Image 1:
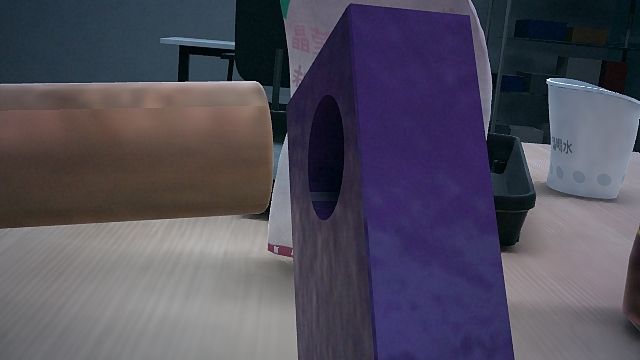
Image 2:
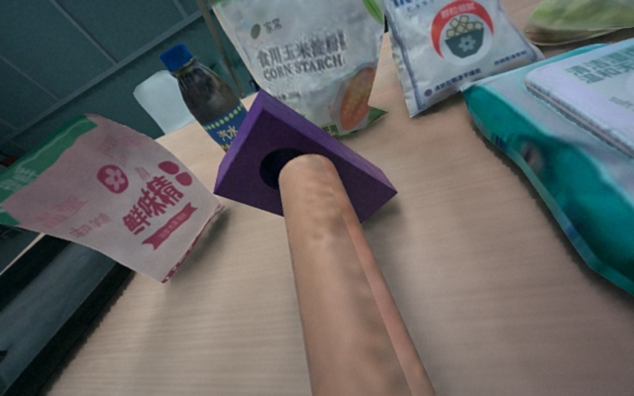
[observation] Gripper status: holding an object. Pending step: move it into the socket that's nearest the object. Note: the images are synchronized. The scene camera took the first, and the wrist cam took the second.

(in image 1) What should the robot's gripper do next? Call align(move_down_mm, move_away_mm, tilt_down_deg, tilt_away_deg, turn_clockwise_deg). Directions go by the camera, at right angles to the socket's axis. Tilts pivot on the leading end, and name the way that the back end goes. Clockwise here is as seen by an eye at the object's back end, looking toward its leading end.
align(1.7, 12.1, -4, -2, 0)
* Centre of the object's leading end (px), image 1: [261, 147]
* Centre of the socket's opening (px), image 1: [324, 157]
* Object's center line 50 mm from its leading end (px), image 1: [12, 156]
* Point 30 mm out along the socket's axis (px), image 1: [197, 152]
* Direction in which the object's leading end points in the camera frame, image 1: [0.97, -0.05, 0.25]
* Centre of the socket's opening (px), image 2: [286, 170]
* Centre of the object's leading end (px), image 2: [307, 176]
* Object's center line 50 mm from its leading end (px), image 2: [336, 275]
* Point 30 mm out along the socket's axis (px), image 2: [293, 208]
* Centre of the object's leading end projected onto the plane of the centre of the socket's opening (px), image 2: [301, 157]
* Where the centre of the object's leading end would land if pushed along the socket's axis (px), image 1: [340, 150]
